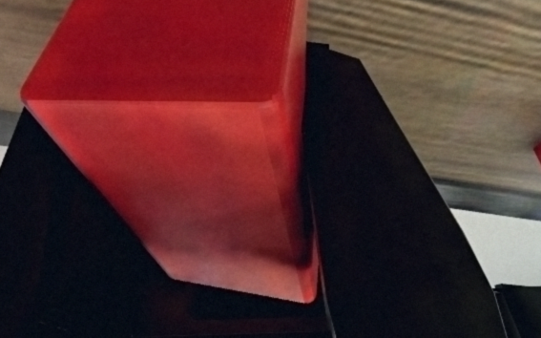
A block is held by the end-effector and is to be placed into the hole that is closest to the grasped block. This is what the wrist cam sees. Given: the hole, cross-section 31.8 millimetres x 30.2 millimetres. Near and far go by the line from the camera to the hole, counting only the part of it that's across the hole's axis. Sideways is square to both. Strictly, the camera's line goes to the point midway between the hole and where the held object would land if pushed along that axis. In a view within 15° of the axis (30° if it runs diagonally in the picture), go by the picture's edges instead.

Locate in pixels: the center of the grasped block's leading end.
(247, 224)
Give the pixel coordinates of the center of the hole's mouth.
(255, 242)
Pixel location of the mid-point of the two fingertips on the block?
(203, 102)
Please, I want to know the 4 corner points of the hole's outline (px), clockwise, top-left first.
(186, 186), (318, 171), (346, 315), (186, 320)
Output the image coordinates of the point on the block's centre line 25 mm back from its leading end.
(224, 165)
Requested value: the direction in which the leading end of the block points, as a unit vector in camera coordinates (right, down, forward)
[0.29, 0.62, 0.73]
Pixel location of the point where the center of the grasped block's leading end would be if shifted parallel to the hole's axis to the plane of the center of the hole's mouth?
(248, 226)
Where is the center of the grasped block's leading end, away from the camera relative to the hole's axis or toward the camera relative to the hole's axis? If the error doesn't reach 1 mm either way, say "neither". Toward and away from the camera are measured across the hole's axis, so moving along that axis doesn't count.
Away
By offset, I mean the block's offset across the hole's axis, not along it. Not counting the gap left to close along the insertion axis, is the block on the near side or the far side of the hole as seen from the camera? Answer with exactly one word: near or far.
far
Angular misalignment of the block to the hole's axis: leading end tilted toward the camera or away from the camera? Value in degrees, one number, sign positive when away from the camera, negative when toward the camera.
-5
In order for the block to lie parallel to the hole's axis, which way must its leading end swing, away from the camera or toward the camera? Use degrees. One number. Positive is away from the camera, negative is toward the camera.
+5
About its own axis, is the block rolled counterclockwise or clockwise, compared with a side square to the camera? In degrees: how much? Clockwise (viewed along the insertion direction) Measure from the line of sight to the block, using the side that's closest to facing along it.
29 deg clockwise
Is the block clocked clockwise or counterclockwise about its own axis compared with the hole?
Clockwise
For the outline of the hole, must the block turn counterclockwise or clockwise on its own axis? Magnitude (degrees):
13 deg counterclockwise
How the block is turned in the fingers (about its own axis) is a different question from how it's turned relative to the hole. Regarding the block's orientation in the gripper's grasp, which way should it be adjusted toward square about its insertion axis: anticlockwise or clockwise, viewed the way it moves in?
Anticlockwise
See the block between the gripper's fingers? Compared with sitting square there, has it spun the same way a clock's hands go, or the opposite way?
It has spun the same way as a clock's hands, by 13°.
